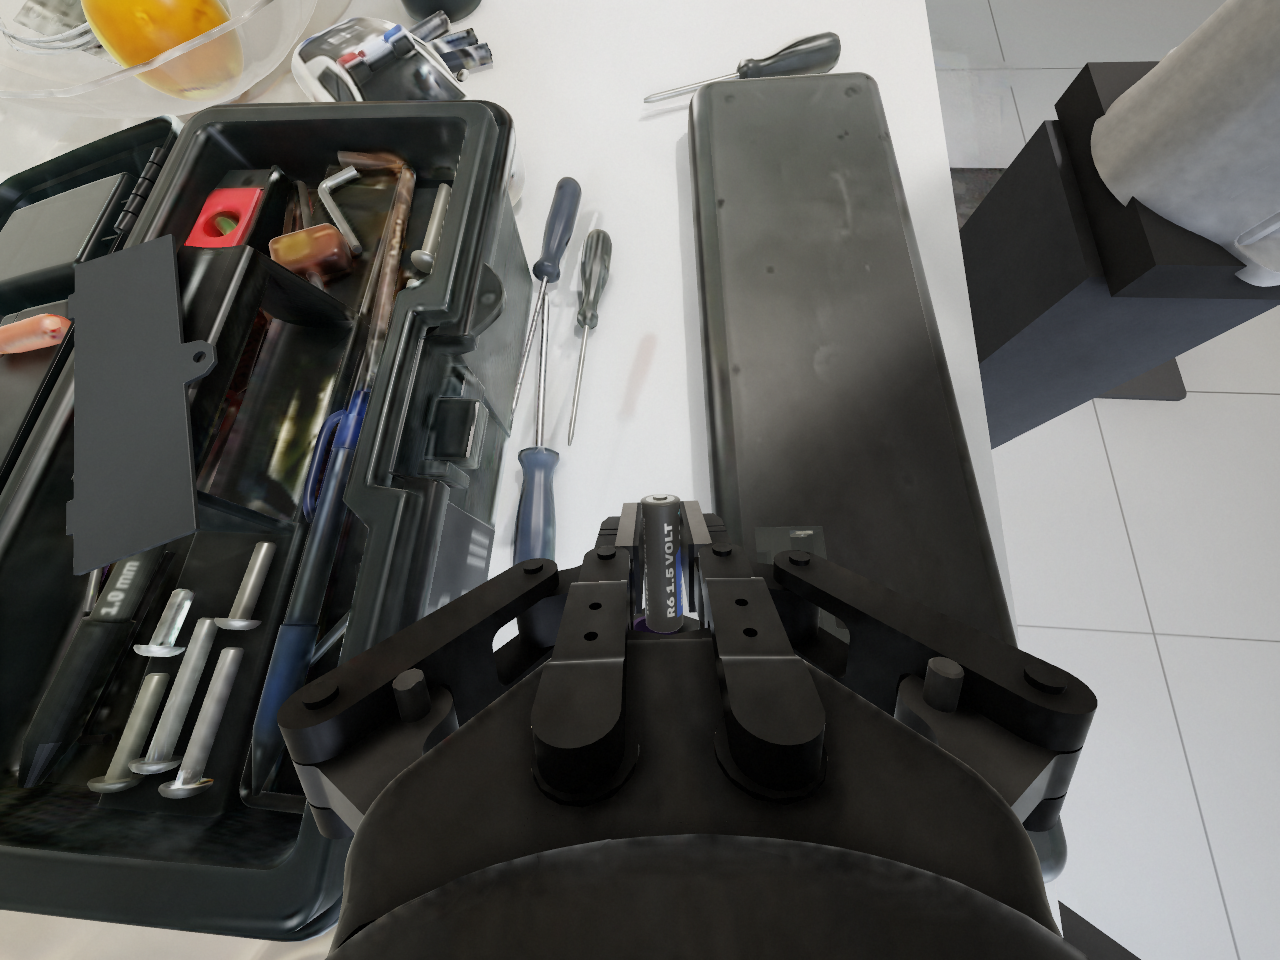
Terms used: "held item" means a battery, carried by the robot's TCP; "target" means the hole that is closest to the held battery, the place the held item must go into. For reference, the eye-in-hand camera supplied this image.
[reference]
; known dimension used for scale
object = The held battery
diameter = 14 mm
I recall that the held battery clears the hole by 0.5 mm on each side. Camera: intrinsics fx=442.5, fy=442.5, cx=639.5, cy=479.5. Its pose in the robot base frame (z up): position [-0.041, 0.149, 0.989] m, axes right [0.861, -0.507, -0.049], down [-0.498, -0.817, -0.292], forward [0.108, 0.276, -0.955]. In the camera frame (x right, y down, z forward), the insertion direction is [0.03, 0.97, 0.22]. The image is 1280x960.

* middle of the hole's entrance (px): (654, 627)
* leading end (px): (664, 623)
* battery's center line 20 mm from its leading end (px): (662, 573)
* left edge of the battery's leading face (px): (645, 623)
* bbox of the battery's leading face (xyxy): [645, 613, 683, 633]
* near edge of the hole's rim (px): (654, 639)
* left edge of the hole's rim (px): (634, 627)
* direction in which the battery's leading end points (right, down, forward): [0.04, 0.97, 0.23]
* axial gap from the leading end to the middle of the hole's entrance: 0.0010 m
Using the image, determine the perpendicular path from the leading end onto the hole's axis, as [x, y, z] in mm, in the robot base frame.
[-3.5, 1.4, 0.9]
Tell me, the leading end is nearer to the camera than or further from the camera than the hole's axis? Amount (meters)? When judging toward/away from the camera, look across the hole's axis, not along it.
further, 0.0010 m
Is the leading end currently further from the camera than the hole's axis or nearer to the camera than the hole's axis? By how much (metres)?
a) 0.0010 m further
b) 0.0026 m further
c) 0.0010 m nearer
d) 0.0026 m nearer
a
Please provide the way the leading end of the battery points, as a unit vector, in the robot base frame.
[-0.42, -0.75, -0.50]
